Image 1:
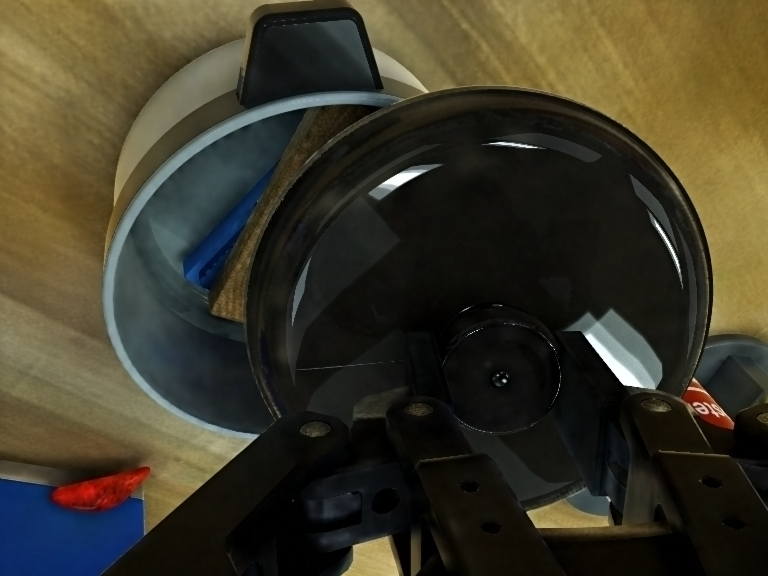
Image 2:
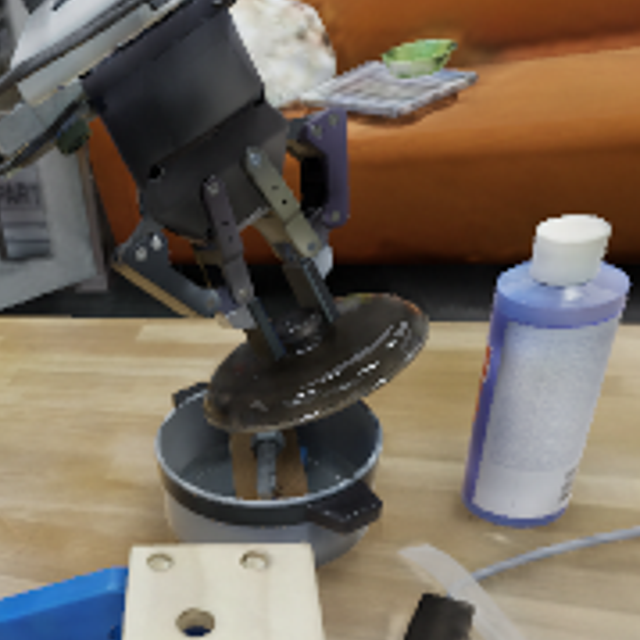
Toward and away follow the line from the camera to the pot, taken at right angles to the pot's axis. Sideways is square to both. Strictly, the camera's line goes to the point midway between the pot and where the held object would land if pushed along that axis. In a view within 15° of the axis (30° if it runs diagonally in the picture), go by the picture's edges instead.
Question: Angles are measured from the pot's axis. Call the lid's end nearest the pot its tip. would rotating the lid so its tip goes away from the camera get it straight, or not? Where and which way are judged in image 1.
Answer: no
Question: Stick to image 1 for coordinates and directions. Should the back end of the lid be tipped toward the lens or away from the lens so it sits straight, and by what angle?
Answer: Away from the lens, 20.7°
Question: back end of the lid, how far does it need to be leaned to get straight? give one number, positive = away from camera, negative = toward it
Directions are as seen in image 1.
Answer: +20.7°
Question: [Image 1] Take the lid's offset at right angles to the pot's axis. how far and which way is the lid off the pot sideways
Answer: 34.5 mm right
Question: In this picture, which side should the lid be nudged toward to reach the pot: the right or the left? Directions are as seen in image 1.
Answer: It should be nudged toward the left.
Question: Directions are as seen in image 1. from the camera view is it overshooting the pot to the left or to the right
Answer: to the right
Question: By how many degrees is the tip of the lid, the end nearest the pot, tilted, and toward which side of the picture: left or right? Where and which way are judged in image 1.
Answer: 7.1° to the right
